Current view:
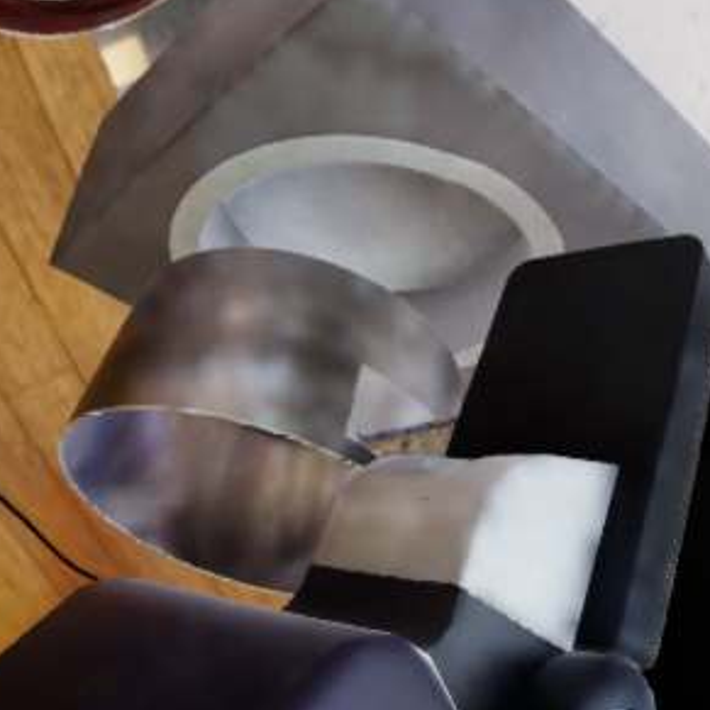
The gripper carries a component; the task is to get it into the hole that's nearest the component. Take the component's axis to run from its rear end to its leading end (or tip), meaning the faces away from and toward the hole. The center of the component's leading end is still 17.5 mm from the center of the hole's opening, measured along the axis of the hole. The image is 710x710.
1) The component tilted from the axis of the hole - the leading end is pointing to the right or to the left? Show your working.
Leading end at (296, 358)
20 mm back along its center line: (262, 474)
If it were straight, that would be at (281, 481)
The difference has a component of 19.9 px to the left
At about 7.04 px/mm, that's 19.9 / 7.04 = 2.8 mm
Its rear end leans asin(2.8 / 20) = 8° that way, so its leading end points to the right
So: right

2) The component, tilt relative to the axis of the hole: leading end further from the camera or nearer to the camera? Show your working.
If it were straight, the component would be seen about 60° from end-on
It's seen about 57° from end-on
Its rear end leans 60 - 57 = 3° nearer to the camera, so its leading end points further from the camera
So: further
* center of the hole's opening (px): (366, 276)
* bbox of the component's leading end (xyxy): [139, 241, 462, 447]
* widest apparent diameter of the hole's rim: 336 px
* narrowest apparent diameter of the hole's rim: 199 px
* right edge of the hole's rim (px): (531, 298)
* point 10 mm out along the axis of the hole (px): (360, 327)
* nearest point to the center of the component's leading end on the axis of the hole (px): (356, 369)
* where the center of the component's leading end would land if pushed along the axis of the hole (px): (310, 265)
